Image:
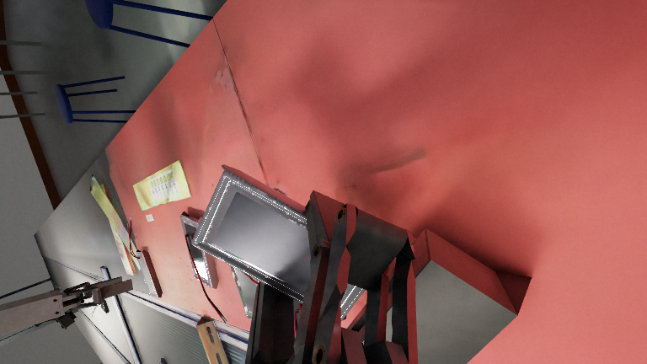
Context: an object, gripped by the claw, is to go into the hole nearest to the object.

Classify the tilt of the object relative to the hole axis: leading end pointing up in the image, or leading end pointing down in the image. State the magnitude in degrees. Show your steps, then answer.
Leading end at x=367, y=290
50 mm back along its center line: x=300, y=253
If it were straight, that would be at x=303, y=247
The difference has a component of 6.8 px down in the image
At about 1.57 px/mm, that's 6.8 / 1.57 = 4.3 mm
Its rear end leans asin(4.3 / 50) = 5° that way, so its leading end points up in the image
Answer: 5° up

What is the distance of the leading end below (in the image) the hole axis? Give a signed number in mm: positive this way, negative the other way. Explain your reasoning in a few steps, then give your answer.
Leading end at x=367, y=290, hole at x=370, y=311
Gap along the axis ≈ 8.0 mm
Pushed straight in, it lands at x=377, y=297
Its miss has a component of 15.8 px up in the image
Scale that way ≈ 1.6 px/mm
Offset = 15.8 / 1.6 = 9.9 mm
Answer: -9.9

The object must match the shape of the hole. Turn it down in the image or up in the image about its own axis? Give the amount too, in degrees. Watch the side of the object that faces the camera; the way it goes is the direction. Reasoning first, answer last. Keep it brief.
Across its leading end, its midline runs from x=345, y=318 to x=391, y=258
Matched to the hole, that would run from x=345, y=318 to x=391, y=259
So it's rolled about 1° up in the image
Answer: 1° down

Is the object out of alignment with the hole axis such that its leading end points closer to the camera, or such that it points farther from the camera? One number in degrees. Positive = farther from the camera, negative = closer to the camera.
8

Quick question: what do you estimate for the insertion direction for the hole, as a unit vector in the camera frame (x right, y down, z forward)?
[0.84, 0.54, -0.09]

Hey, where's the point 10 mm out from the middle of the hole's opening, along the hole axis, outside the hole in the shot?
x=357, y=302
